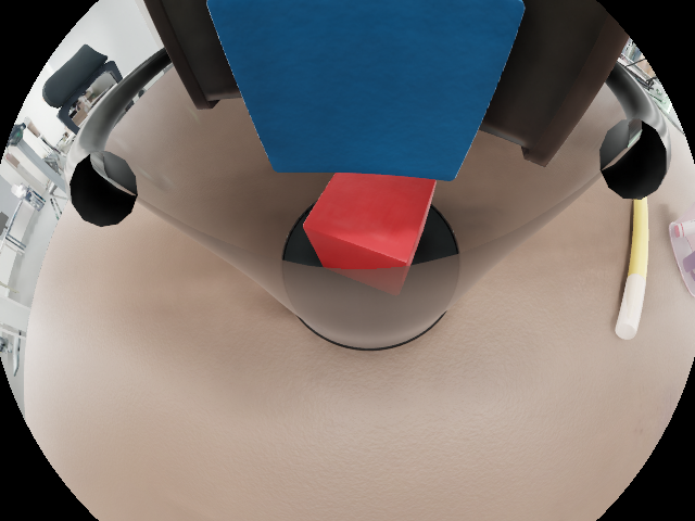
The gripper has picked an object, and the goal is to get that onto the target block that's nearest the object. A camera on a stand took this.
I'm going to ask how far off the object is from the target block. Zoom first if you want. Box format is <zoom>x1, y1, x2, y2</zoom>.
<zoom>150, 0, 510, 360</zoom>
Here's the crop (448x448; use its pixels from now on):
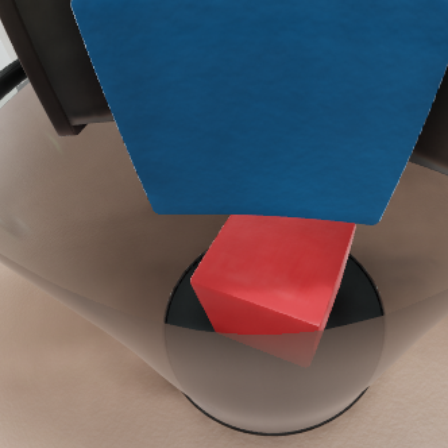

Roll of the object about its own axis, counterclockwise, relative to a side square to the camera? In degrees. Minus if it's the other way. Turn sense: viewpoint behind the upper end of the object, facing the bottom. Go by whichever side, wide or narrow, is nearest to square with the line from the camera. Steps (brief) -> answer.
Across its bottom, its midline runs from (176, 149) to (363, 157)
Square to the camera, that would run from (175, 151) to (363, 156)
So it's rolled about 1° clockwise
=> -1

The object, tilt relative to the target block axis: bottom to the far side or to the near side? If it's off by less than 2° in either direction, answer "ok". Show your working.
Bottom at (269, 148)
20 mm back along its center line: (270, 47)
If it were straight, that would be at (260, 45)
The difference has a component of 2.3 px to the near side
At about 1.55 px/mm, that's 2.3 / 1.55 = 1.5 mm
Its upper end leans asin(1.5 / 20) = 4° that way, so its bottom points to the far side
=> Far side

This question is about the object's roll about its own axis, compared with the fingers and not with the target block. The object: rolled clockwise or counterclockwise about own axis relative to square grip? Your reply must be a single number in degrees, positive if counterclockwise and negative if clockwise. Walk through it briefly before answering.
Across its bottom, its midline runs from (176, 149) to (363, 157)
Square in the fingers, that would run from (181, 139) to (364, 168)
So it's rolled about 11° counterclockwise
=> 11

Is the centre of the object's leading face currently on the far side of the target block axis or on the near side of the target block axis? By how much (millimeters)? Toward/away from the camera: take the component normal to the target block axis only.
Near side, 0.6 mm

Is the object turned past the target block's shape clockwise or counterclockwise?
counterclockwise

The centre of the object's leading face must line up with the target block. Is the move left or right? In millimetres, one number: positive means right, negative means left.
0.4

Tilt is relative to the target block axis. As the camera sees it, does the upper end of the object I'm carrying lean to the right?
Yes

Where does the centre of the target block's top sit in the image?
(277, 247)

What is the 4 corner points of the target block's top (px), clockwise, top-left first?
(244, 190), (357, 220), (320, 328), (186, 280)

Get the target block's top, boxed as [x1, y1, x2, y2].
[186, 190, 357, 328]

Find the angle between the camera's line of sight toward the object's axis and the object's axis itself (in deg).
52°

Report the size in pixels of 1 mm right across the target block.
3.9

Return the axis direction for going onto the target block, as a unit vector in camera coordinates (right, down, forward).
[0.11, 0.41, 0.91]

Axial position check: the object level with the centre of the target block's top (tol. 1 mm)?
No

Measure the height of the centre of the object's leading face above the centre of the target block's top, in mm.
30.6 mm

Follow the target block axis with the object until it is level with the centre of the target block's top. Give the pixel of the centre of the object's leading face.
(275, 249)

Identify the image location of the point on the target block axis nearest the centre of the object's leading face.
(271, 146)
